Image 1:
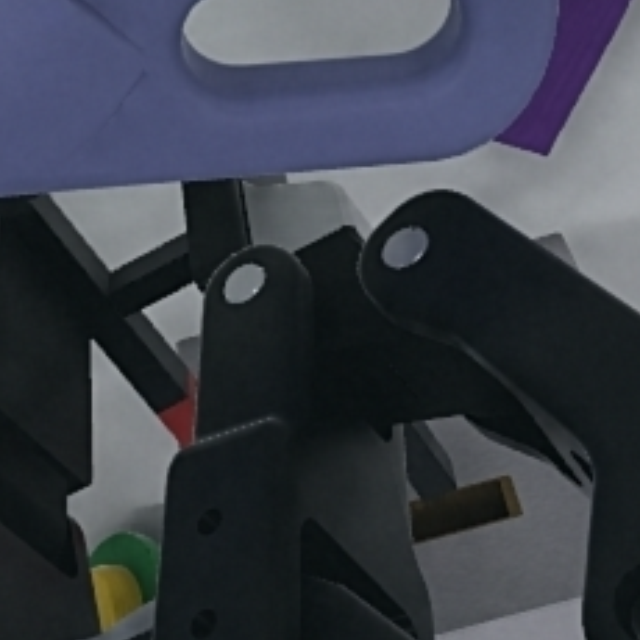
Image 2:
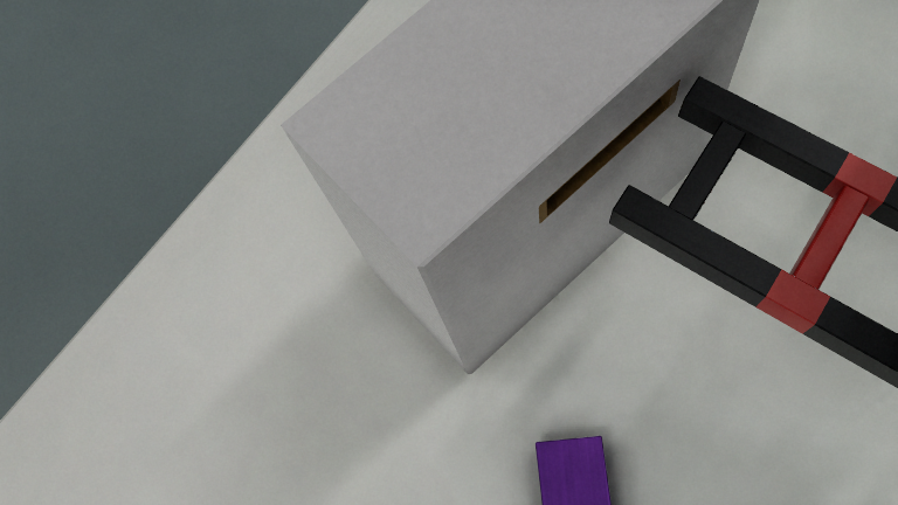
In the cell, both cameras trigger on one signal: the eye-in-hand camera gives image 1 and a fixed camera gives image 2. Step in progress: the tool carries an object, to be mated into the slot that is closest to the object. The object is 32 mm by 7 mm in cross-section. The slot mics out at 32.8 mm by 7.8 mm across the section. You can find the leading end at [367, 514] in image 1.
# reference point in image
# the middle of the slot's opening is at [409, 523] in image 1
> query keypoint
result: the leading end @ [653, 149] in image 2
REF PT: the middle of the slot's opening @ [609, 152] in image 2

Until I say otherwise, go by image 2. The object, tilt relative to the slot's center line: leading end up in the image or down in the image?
Down
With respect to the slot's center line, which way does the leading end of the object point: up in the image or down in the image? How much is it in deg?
Down, 12 degrees
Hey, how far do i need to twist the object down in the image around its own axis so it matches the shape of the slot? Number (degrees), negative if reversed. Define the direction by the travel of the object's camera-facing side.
1
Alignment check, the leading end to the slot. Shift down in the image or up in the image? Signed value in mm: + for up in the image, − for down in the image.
-5.7
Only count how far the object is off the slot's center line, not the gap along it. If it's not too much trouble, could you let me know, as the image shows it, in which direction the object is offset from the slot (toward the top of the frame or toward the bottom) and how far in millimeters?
Toward the top of the frame, 5.7 mm
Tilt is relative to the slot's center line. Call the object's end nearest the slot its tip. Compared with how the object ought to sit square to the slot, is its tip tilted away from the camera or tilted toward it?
Toward it
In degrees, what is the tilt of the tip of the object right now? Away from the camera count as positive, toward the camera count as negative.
-8°
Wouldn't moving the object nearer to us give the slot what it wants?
Yes
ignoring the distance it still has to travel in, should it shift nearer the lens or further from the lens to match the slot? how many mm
nearer the lens, 1.4 mm
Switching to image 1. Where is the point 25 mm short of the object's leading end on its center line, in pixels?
[290, 414]
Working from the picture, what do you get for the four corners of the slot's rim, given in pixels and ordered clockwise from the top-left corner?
[311, 530], [499, 479], [510, 516], [317, 569]
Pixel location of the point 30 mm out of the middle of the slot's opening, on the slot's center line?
[364, 394]
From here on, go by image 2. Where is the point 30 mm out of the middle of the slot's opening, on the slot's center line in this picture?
[732, 259]
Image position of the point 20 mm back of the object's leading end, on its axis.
[751, 201]
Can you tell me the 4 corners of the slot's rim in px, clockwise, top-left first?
[546, 200], [673, 86], [668, 107], [547, 216]
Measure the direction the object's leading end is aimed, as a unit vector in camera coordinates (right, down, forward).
[-0.83, -0.51, 0.24]
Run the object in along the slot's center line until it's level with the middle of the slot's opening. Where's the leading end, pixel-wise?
[631, 130]
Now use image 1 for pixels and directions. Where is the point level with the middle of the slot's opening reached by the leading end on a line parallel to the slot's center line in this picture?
[376, 537]
